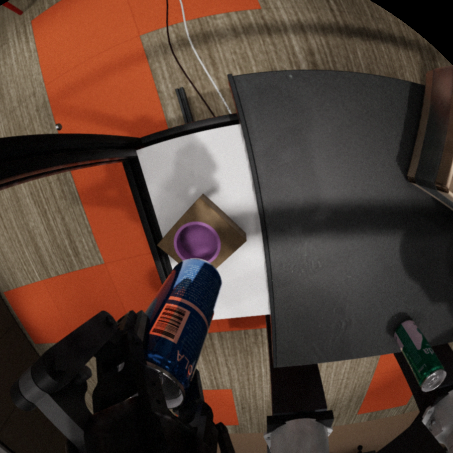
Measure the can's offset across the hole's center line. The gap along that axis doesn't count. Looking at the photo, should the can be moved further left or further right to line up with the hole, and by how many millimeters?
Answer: Further left, 15.5 mm
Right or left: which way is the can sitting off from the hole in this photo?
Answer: right
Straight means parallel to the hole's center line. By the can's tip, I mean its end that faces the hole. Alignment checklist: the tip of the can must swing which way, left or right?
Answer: left
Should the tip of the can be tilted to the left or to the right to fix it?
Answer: The tip should be tilted to the left.
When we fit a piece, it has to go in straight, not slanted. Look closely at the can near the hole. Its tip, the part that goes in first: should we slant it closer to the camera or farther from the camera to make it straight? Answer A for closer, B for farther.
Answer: B
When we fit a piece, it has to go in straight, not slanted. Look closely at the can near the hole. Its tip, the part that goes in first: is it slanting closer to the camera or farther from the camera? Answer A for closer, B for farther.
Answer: A
